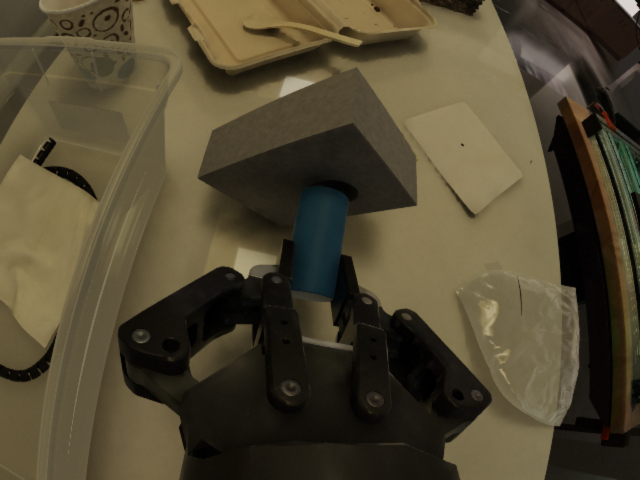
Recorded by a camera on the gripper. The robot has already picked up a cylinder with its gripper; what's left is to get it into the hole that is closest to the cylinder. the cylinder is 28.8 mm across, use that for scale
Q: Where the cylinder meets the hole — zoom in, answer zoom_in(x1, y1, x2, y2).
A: zoom_in(230, 160, 440, 370)
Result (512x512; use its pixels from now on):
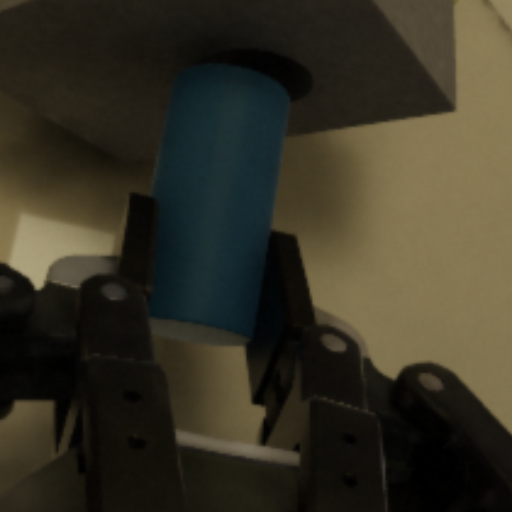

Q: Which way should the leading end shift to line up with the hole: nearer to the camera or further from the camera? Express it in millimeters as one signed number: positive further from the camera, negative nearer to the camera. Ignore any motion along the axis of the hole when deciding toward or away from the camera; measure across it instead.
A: 4

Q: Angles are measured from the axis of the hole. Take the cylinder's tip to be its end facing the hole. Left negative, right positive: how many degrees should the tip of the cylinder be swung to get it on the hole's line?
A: -3°
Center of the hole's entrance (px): (253, 79)
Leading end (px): (231, 92)
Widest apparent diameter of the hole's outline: 120 px
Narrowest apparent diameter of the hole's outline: 56 px
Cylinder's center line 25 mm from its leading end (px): (214, 188)
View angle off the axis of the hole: 62°
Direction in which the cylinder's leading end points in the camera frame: [0.16, -0.93, 0.32]
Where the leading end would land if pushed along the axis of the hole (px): (234, 69)
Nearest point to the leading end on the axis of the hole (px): (251, 102)
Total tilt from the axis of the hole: 3°
